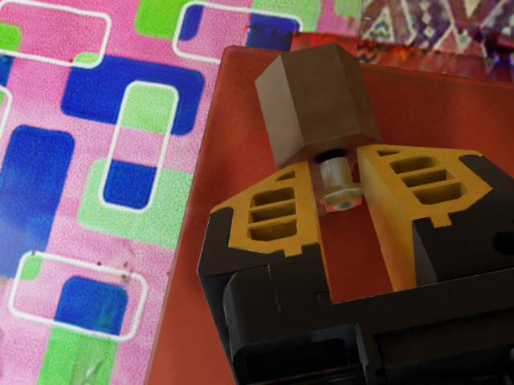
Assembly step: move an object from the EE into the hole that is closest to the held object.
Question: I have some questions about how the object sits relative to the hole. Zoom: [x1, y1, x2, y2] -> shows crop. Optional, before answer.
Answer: [280, 120, 380, 220]
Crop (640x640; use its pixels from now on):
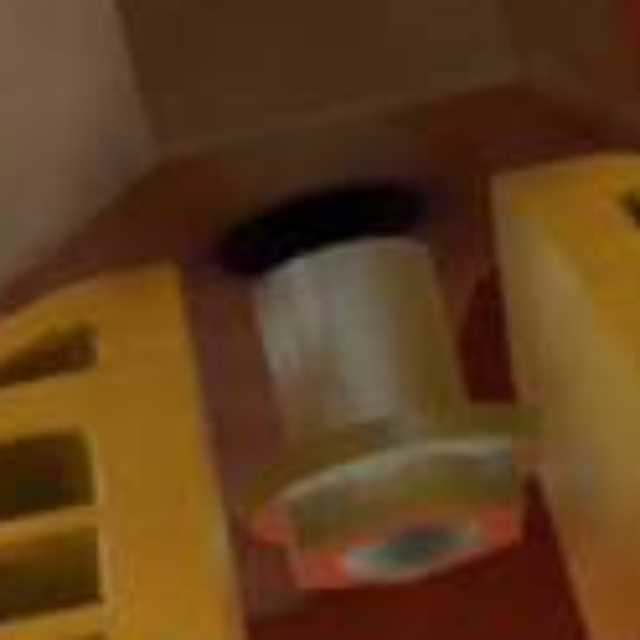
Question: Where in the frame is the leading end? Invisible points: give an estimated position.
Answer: (340, 273)
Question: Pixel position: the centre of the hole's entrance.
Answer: (319, 231)
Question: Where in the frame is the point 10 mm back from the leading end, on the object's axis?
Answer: (395, 484)
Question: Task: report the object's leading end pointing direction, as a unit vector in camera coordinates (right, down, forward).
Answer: [-0.21, -0.93, 0.30]
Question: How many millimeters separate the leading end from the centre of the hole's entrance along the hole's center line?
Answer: 3.0 mm
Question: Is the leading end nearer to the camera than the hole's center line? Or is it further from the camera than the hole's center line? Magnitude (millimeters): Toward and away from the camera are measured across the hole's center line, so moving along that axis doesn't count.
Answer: nearer, 2.6 mm
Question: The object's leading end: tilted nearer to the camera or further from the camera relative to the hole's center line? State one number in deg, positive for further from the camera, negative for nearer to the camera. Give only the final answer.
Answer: 0
